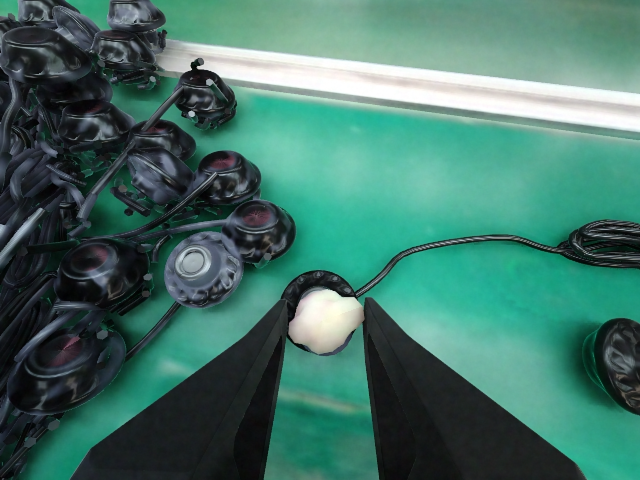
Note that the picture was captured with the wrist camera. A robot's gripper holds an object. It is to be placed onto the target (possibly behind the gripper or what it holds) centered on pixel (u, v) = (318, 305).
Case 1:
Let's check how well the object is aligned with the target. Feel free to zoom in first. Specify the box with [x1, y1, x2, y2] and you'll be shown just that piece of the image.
[240, 250, 400, 410]
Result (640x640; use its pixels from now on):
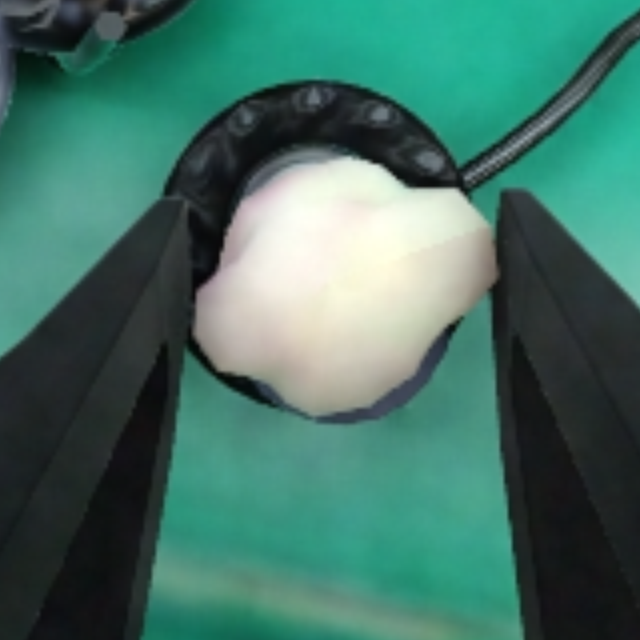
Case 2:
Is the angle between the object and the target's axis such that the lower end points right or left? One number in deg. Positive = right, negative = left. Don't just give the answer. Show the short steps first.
Lower end at (339, 302)
10 mm back along its center line: (339, 295)
If it were straight, that would be at (339, 296)
The difference has a component of 0.3 px left
At about 9.83 px/mm, that's 0.3 / 9.83 = 0.0 mm
Its top leans asin(0.0 / 10) = 0° that way
=> 0
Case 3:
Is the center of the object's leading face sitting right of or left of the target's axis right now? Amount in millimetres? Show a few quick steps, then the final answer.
Lower end at (339, 302), target at (312, 223)
Gap along the axis ≈ 1.4 mm
Pushed straight on, it lands at (339, 303)
Its miss has a component of 26.8 px right
Scale that way ≈ 8.83 px/mm
Offset = 26.8 / 8.83 = 3.0 mm
=> 3.0 mm right
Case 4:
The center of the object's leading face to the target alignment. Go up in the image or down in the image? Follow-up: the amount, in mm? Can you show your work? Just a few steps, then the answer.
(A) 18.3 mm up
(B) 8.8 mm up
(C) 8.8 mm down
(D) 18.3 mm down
Lower end at (339, 302), target at (312, 223)
Gap along the axis ≈ 1.4 mm
Pushed straight on, it lands at (339, 303)
Its miss has a component of 80.0 px down in the image
Scale that way ≈ 9.14 px/mm
Offset = 80.0 / 9.14 = 8.8 mm
=> B
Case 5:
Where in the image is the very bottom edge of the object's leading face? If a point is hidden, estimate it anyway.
(340, 426)
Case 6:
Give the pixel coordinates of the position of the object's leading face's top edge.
(338, 189)
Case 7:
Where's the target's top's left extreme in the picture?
(231, 224)
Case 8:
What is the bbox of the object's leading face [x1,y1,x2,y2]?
[226, 189, 452, 426]
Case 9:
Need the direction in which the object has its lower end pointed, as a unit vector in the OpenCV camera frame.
[0.02, 0.38, 0.93]
